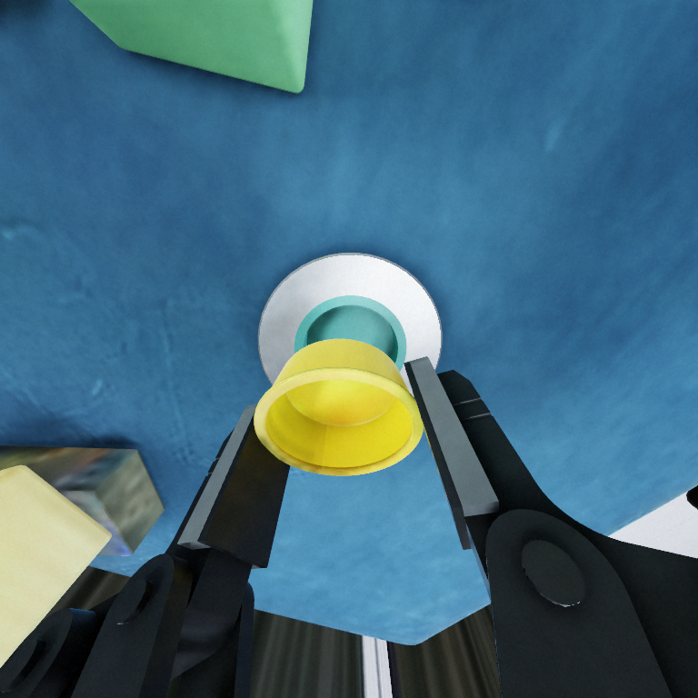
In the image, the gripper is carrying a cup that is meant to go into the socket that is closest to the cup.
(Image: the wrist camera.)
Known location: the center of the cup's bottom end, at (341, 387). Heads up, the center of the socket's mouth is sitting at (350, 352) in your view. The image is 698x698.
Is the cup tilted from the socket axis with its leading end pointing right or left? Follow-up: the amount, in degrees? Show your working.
Leading end at (341, 387)
10 mm back along its center line: (340, 410)
If it were straight, that would be at (340, 404)
The difference has a component of 0.8 px left
At about 3.22 px/mm, that's 0.8 / 3.22 = 0.2 mm
Its tail end leans asin(0.2 / 10) = 1° that way, so its leading end points right
Answer: right, 1 degree

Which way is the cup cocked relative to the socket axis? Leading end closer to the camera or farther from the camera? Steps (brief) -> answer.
Leading end at (341, 387)
10 mm back along its center line: (340, 410)
If it were straight, that would be at (340, 404)
The difference has a component of 5.8 px farther from the camera
At about 2.66 px/mm, that's 5.8 / 2.66 = 2.2 mm
Its tail end leans asin(2.2 / 10) = 13° that way, so its leading end points closer to the camera
Answer: closer
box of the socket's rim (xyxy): [303, 305, 398, 392]
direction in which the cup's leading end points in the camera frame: [0.00, -0.57, 0.82]
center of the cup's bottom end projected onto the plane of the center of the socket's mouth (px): (342, 351)
